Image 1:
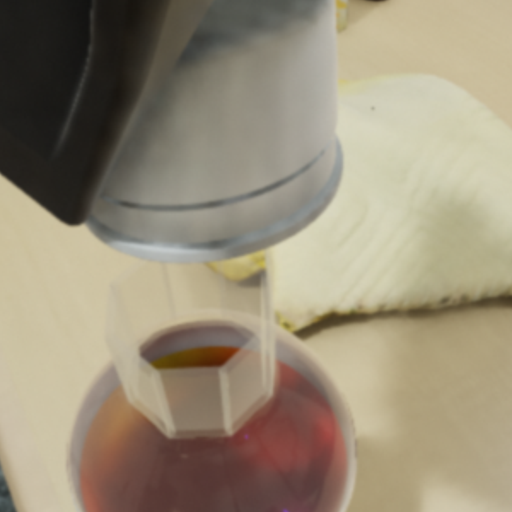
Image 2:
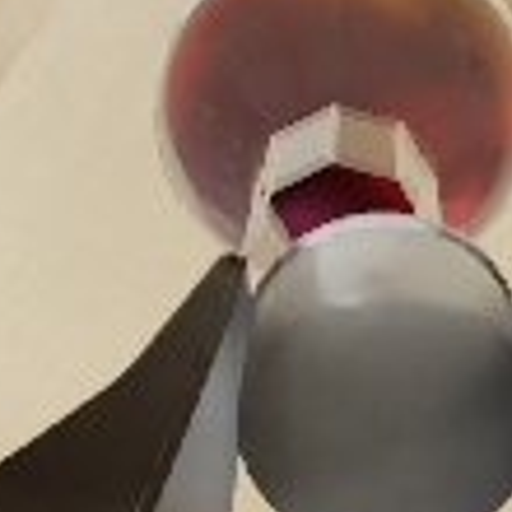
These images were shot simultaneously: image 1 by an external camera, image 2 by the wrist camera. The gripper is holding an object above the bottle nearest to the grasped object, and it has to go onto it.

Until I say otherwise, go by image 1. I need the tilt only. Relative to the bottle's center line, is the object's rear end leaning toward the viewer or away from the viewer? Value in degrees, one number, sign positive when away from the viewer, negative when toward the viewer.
3
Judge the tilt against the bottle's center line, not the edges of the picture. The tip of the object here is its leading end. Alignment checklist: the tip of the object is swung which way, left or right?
right
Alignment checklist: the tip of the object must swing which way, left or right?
left
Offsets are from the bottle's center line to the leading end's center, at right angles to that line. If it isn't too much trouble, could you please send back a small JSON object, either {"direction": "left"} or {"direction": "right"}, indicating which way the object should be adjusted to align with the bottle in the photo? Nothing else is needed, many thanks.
{"direction": "left"}
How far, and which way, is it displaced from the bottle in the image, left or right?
5 mm right
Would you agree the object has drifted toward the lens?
No
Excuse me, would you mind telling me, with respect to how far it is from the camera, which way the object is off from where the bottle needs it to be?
Too far from the camera
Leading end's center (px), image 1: [207, 169]
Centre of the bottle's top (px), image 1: [187, 303]
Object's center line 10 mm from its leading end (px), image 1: [193, 97]
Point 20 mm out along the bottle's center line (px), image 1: [169, 200]
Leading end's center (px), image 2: [381, 339]
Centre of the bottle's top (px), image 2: [341, 244]
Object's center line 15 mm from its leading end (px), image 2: [384, 396]
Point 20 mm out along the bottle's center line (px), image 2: [338, 313]
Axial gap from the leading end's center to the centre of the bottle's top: 22 mm
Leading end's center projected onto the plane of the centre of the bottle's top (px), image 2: [379, 261]
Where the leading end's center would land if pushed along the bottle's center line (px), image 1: [219, 284]
